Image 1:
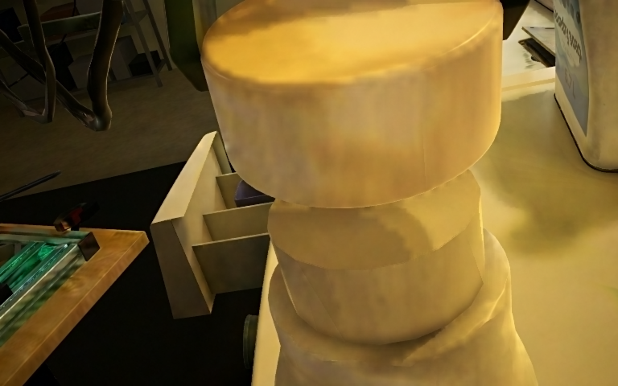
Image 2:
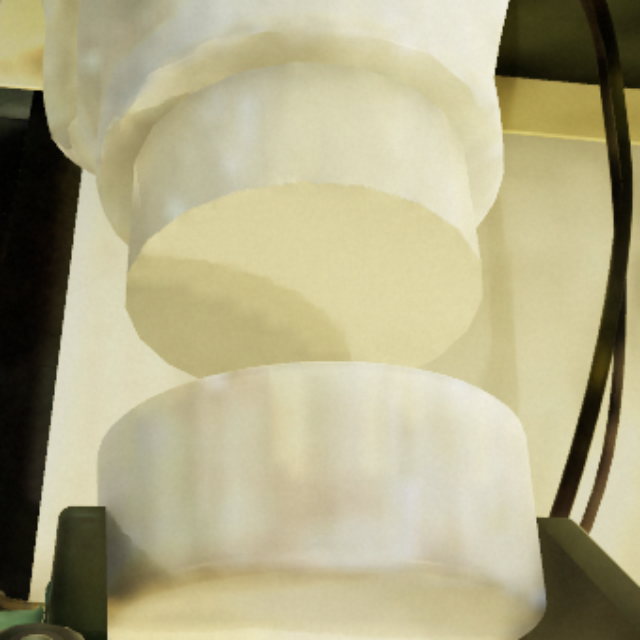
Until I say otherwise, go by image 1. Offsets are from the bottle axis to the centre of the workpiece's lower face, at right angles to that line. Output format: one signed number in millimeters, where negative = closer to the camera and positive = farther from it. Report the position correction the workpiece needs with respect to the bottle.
4.7
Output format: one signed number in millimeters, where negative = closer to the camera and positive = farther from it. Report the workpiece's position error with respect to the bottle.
-4.7
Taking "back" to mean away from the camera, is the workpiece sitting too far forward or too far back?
too far forward
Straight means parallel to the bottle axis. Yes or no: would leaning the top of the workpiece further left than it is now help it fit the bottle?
yes
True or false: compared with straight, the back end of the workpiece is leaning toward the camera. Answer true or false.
true
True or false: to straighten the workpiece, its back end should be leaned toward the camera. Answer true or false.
false
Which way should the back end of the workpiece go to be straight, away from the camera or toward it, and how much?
Away from the camera, 6.7 degrees.
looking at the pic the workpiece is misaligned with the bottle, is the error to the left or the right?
to the right
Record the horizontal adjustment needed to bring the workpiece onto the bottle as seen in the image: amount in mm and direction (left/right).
0.7 mm left
